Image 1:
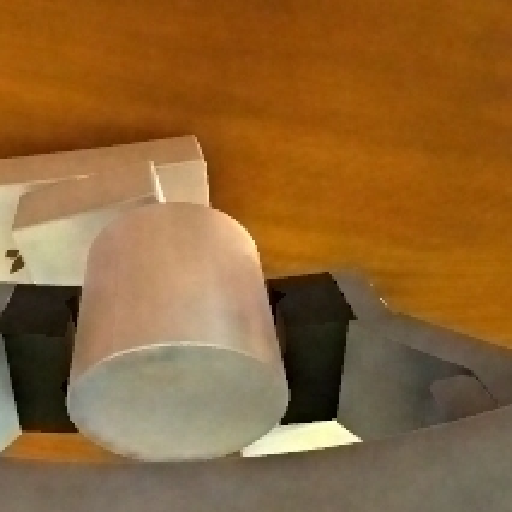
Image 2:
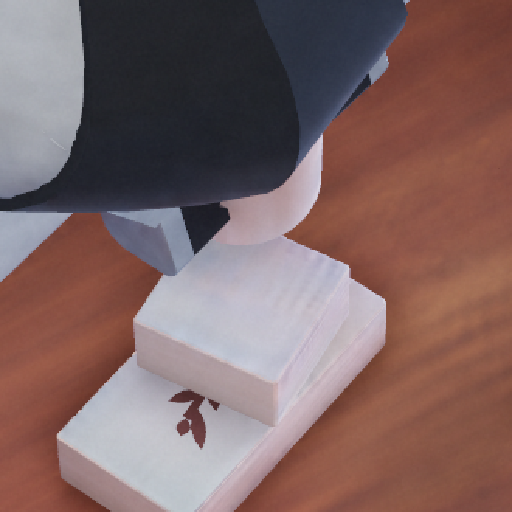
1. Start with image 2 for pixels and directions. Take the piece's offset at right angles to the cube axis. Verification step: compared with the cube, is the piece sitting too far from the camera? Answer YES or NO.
YES
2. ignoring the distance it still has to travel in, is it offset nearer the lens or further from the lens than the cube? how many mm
further from the lens, 16 mm
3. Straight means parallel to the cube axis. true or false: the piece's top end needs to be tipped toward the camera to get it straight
false
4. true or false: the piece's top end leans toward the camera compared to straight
true
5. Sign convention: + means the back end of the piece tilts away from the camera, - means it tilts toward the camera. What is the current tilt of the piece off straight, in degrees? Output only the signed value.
-7
